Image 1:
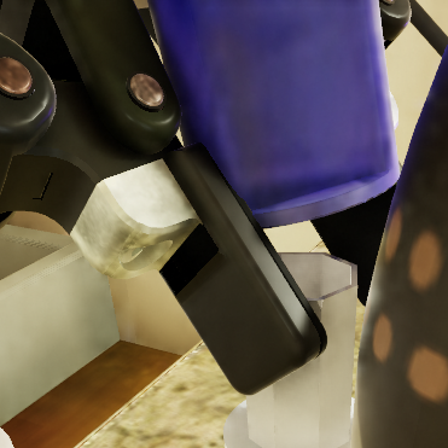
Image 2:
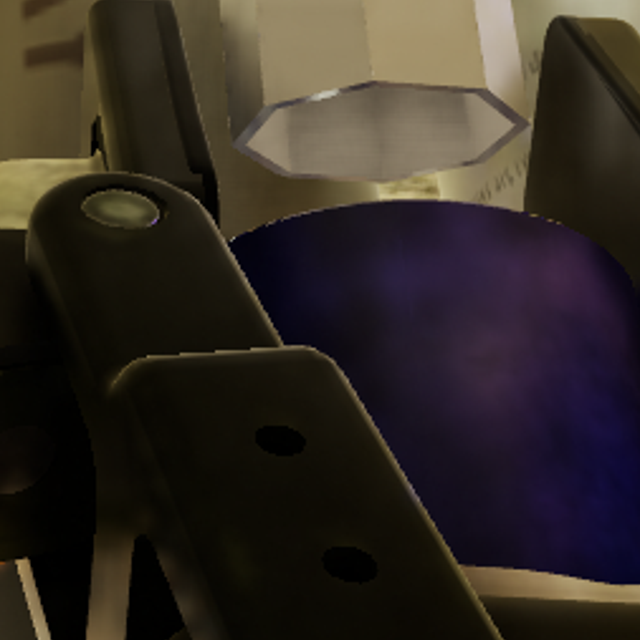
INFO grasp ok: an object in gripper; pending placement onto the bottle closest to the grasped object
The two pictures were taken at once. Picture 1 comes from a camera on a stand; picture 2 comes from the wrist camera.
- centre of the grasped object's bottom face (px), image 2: x=396, y=313
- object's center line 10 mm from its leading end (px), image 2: x=411, y=437
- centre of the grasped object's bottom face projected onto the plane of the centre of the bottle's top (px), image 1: x=300, y=275
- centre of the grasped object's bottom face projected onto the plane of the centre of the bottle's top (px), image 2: x=375, y=137
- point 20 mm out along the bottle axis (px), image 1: x=298, y=162
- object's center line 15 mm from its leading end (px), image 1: x=281, y=102
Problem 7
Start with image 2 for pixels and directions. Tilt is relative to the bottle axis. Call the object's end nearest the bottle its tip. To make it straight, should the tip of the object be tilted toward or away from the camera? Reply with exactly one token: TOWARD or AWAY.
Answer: TOWARD
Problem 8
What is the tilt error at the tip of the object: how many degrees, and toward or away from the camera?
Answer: 12° away from the camera
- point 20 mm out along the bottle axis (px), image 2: x=407, y=385
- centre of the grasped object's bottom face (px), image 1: x=299, y=197
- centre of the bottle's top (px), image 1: x=298, y=274
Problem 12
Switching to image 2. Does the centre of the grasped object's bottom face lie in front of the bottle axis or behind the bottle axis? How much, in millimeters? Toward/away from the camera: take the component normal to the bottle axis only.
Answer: 0.4 mm behind
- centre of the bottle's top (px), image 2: x=377, y=135
